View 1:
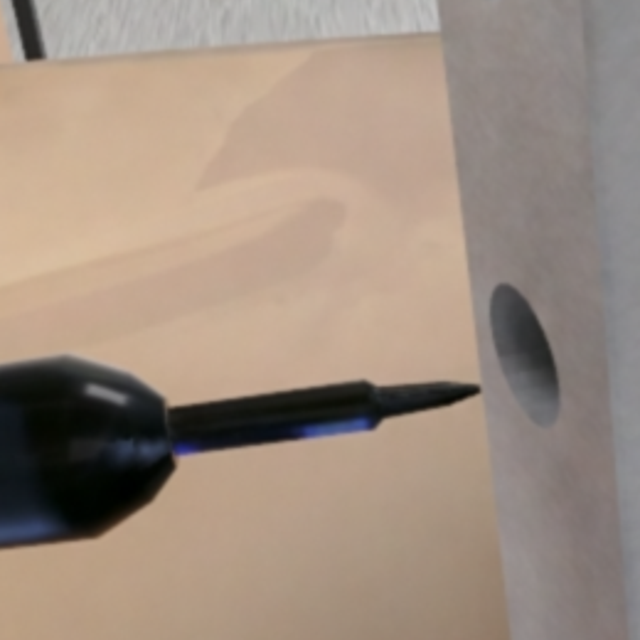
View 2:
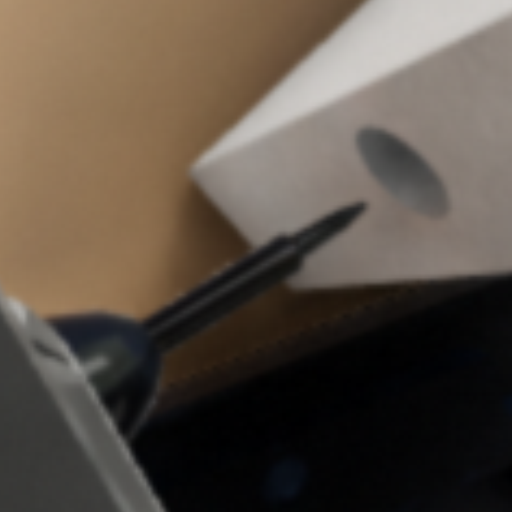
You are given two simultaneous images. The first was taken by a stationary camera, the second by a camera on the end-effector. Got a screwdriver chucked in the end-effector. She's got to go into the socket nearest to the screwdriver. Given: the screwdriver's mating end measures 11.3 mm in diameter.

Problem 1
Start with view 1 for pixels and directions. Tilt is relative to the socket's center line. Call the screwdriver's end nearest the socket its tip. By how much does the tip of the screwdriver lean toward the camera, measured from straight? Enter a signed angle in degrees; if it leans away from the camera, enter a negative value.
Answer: 10°

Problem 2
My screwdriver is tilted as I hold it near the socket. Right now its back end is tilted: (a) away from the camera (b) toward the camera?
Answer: a

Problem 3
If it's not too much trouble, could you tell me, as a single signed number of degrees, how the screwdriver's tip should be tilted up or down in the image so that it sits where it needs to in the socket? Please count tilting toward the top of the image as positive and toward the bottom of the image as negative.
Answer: +5°

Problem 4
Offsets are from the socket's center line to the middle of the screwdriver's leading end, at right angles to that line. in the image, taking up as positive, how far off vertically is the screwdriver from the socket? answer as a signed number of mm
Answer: -2.1 mm

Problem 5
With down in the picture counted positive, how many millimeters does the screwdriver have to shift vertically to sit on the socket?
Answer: -2.1 mm

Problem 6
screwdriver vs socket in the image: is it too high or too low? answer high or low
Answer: low

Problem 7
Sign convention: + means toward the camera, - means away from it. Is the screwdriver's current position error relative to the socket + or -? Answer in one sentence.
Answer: The error is -.

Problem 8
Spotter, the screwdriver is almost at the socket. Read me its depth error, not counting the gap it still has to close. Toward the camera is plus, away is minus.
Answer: -1.0 mm

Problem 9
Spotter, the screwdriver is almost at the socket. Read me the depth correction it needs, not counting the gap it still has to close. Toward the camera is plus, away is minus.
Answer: +1.0 mm
